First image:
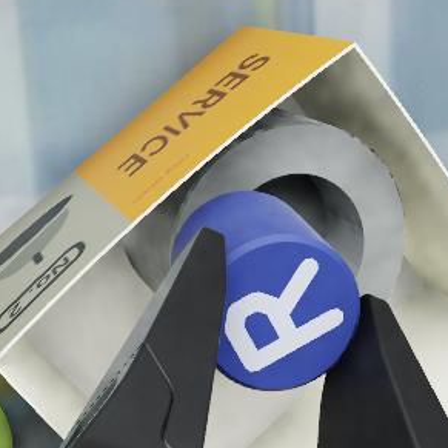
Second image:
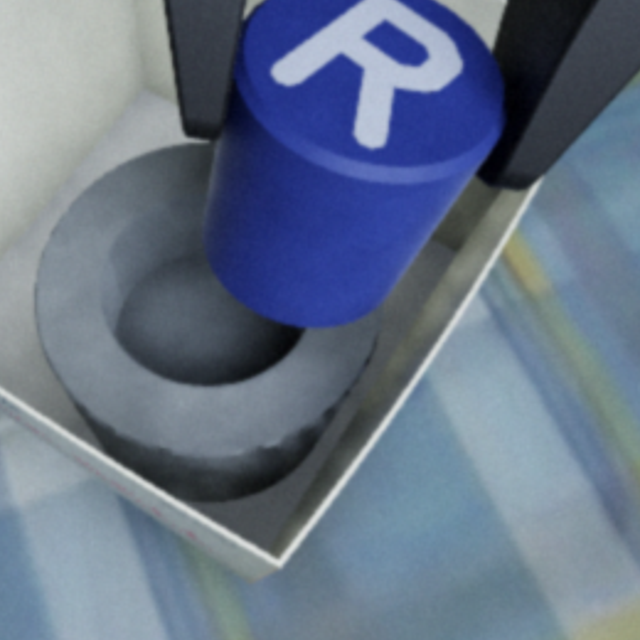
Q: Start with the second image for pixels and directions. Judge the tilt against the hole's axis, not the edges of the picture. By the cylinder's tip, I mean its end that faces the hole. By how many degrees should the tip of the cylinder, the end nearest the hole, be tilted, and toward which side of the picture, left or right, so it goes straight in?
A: 7° to the right
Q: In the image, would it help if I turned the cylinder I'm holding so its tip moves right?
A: Yes
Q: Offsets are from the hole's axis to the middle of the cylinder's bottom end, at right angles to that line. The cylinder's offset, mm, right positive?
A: 12.7 mm
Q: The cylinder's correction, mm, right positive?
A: -12.7 mm
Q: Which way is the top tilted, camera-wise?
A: Away from the camera.
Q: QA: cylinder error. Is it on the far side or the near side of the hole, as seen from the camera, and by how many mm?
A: Far side, 4.9 mm
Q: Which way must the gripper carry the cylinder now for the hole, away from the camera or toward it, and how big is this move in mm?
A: Toward the camera, 4.9 mm.
